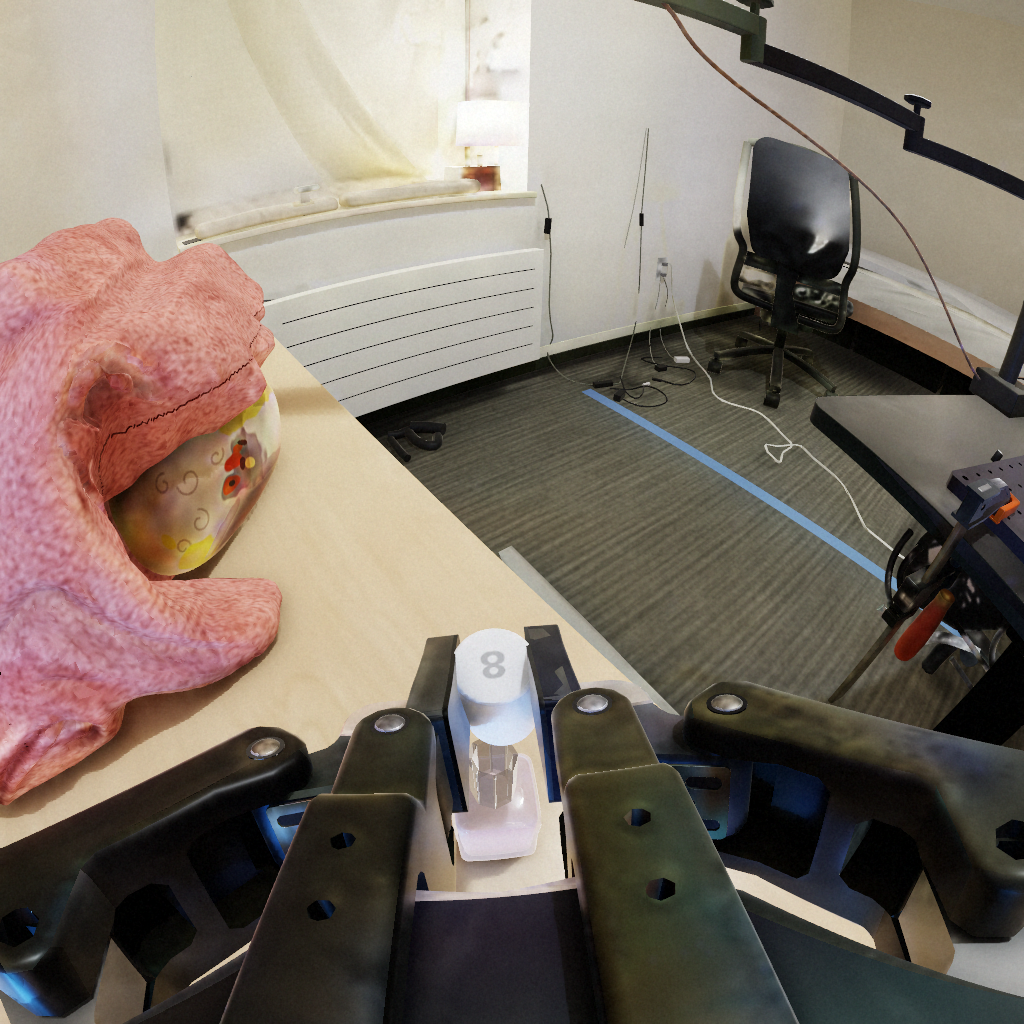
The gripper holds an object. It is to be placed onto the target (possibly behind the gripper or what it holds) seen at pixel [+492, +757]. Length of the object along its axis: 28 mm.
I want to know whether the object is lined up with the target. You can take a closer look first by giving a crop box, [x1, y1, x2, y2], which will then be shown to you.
[390, 620, 600, 830]
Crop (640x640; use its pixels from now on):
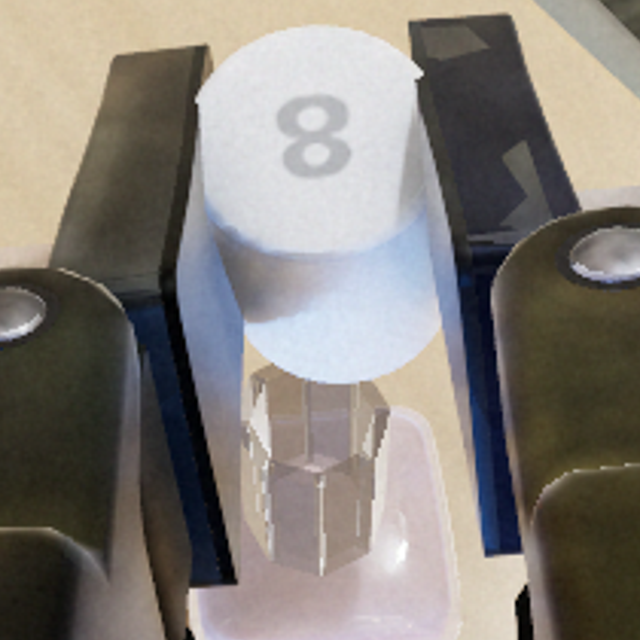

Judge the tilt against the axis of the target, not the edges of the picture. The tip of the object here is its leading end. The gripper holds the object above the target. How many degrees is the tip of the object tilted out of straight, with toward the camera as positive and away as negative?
-9°

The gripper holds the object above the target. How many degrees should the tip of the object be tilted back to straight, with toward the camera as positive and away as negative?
+9°

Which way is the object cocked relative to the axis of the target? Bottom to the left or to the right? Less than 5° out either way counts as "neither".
neither

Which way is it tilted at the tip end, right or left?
right
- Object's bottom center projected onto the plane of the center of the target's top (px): x=341, y=366

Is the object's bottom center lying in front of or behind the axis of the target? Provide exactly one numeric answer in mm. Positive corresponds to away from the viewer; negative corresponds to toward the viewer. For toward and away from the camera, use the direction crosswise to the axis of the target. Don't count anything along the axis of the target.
+5.0

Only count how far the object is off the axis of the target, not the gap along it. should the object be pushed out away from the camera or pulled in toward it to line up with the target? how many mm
pulled in toward the camera, 5.0 mm
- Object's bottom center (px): x=341, y=278
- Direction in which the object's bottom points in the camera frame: [0.05, 0.66, 0.75]
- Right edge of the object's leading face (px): x=453, y=273

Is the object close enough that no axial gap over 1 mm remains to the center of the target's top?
No
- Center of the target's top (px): x=312, y=417
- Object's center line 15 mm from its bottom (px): x=327, y=208
